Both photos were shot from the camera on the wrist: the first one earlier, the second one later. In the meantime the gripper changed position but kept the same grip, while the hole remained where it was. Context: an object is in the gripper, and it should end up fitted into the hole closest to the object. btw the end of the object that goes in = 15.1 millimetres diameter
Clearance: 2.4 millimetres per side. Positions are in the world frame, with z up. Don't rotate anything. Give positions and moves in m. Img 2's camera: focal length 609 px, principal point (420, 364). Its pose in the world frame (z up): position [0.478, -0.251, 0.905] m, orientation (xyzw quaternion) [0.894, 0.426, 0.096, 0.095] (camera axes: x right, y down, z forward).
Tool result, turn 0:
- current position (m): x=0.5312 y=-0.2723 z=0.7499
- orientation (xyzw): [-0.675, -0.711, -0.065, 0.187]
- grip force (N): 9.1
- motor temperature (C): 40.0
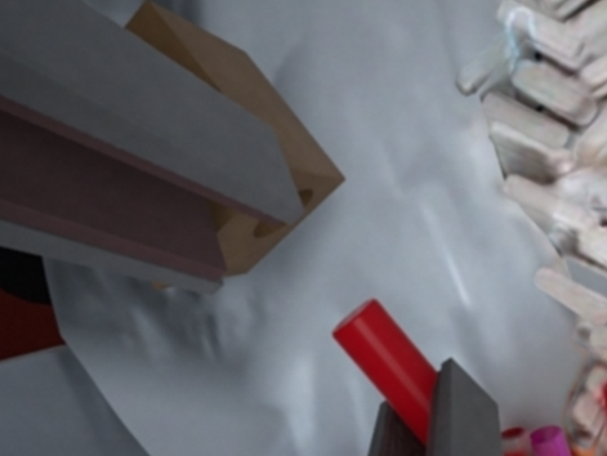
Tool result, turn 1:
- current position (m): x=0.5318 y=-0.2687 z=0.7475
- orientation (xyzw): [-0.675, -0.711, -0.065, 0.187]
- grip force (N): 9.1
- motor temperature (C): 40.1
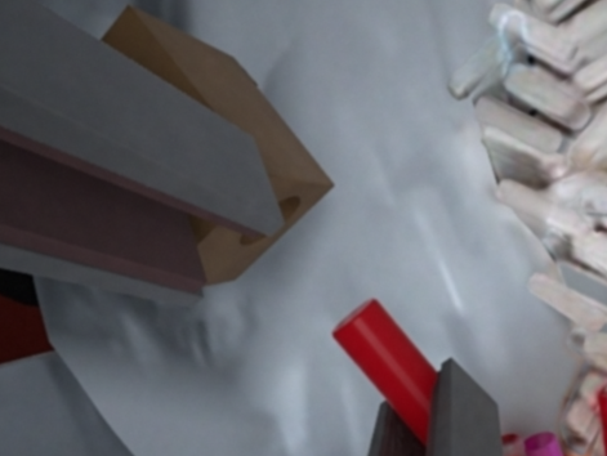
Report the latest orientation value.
[-0.675, -0.711, -0.065, 0.187]
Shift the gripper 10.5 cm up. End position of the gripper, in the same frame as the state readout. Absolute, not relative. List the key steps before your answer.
Now at x=0.5318 y=-0.2687 z=0.7475
Move by x=0.0000 y=0.0000 z=0.1050
x: 0.5318 + 0.0000 = 0.5318
y: -0.2687 + 0.0000 = -0.2687
z: 0.7475 + 0.1050 = 0.8525
Final answer: x=0.5318 y=-0.2687 z=0.8525
